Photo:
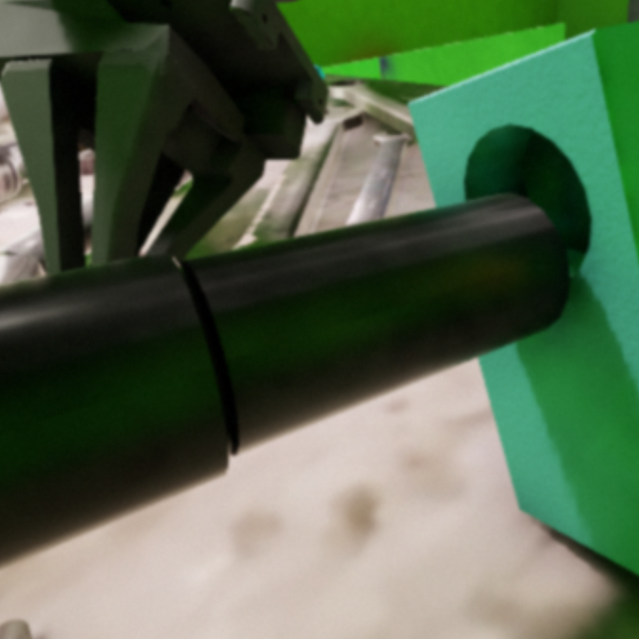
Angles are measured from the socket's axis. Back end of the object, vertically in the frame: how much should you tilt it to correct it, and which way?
7°, down

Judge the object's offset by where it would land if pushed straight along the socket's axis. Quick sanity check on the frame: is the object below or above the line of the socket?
Below

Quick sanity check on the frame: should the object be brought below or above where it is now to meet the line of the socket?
Above

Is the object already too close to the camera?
No
